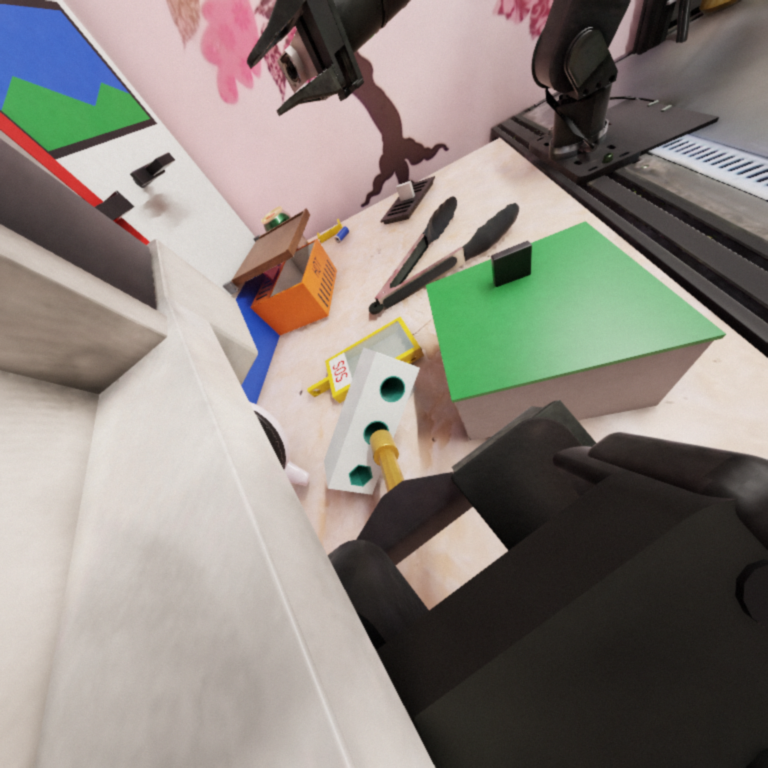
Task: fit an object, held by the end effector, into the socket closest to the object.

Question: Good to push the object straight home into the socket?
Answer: No. Swing the object's tail end 7° to the right and 5° toward the top of the picture, pivoting on its leading end. Move the object 1.6 mm toward the bottom of the picture. Then guide it straight in.
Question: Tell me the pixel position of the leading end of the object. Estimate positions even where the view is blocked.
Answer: x=380, y=438
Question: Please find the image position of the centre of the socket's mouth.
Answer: x=376, y=433
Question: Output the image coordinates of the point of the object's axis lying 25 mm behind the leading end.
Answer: x=387, y=458
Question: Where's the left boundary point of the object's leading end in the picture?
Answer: x=369, y=439
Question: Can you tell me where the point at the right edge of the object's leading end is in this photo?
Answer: x=391, y=438
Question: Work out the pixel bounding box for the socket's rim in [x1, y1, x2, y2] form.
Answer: [364, 421, 387, 444]
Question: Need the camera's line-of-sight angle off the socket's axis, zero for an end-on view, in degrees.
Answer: 29
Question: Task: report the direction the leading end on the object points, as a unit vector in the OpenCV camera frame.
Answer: [-0.18, -0.30, 0.94]
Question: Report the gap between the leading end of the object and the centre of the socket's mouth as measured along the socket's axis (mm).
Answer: 13.6
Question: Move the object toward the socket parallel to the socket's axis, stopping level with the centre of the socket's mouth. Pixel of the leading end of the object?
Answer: x=375, y=431
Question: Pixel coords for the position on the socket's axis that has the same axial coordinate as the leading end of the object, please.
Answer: x=381, y=440
